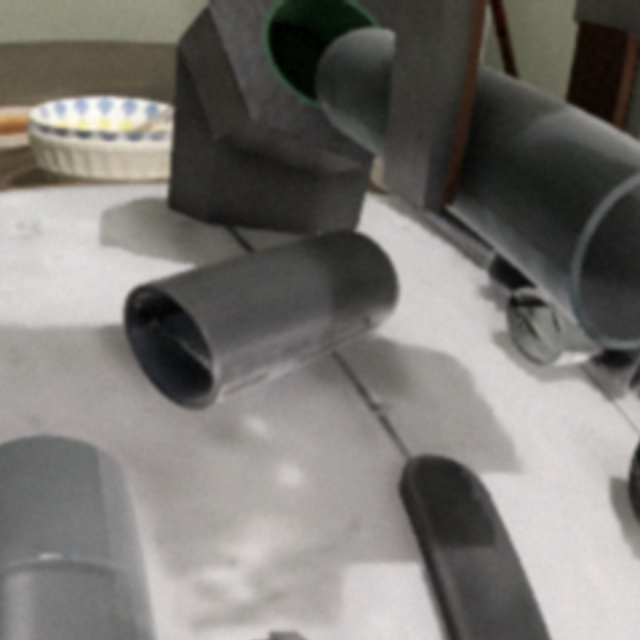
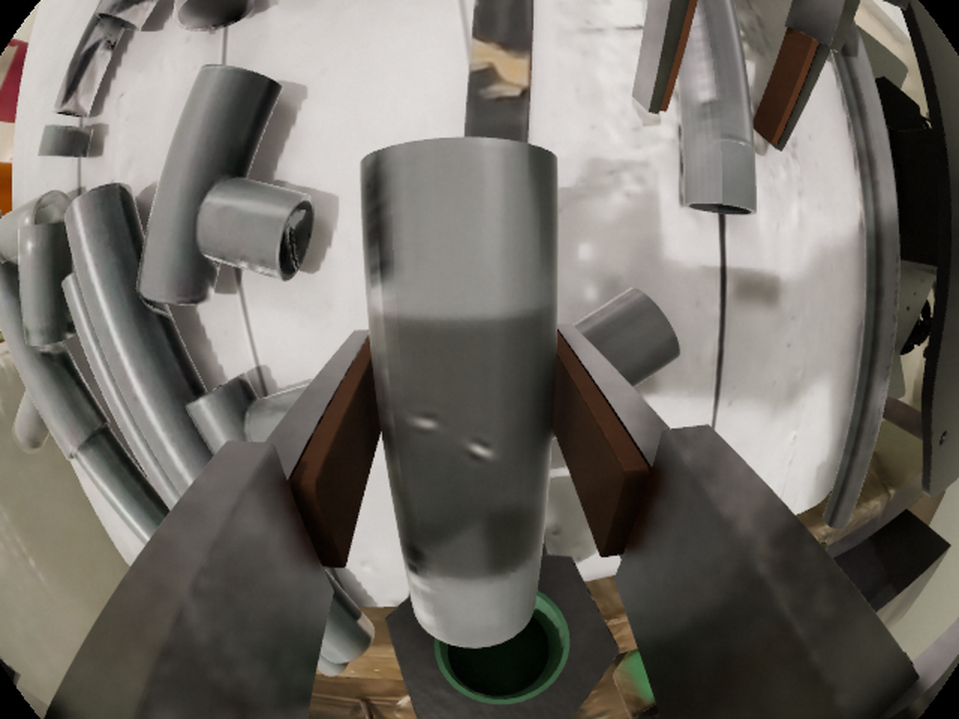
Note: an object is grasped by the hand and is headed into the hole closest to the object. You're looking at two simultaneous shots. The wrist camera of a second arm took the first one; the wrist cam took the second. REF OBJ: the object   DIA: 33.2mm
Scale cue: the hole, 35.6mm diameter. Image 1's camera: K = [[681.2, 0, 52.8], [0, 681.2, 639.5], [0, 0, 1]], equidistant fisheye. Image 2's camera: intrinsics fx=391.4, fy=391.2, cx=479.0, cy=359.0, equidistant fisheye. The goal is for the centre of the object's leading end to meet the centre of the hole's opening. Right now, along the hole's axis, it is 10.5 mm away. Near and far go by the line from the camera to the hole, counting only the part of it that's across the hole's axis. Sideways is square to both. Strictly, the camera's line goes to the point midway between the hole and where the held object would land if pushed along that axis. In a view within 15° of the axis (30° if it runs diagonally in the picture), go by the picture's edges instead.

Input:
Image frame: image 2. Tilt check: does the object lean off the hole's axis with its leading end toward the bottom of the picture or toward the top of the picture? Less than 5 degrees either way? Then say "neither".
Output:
down
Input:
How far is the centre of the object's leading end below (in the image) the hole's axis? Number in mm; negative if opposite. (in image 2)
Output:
-11.4
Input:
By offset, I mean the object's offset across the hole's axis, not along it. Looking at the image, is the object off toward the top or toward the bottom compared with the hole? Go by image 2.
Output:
It's off toward the top of the image.
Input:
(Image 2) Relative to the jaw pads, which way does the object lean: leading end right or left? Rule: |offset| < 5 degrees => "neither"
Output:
neither
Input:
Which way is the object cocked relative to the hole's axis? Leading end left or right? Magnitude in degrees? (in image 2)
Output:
right, 1 degree
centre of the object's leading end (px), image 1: (374, 85)
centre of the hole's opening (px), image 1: (330, 49)
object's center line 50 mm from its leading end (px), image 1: (478, 141)
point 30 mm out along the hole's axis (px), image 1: (382, 21)
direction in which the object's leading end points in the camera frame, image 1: [-0.06, -0.83, 0.55]
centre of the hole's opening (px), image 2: (502, 642)
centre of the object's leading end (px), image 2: (474, 599)
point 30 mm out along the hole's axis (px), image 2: (508, 628)
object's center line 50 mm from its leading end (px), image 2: (467, 445)
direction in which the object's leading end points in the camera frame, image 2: [0.02, 0.95, 0.31]
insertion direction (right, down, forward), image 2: [0.01, 0.73, 0.68]
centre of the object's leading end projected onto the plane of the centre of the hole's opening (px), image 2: (474, 606)
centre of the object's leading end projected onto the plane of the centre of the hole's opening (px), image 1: (356, 92)
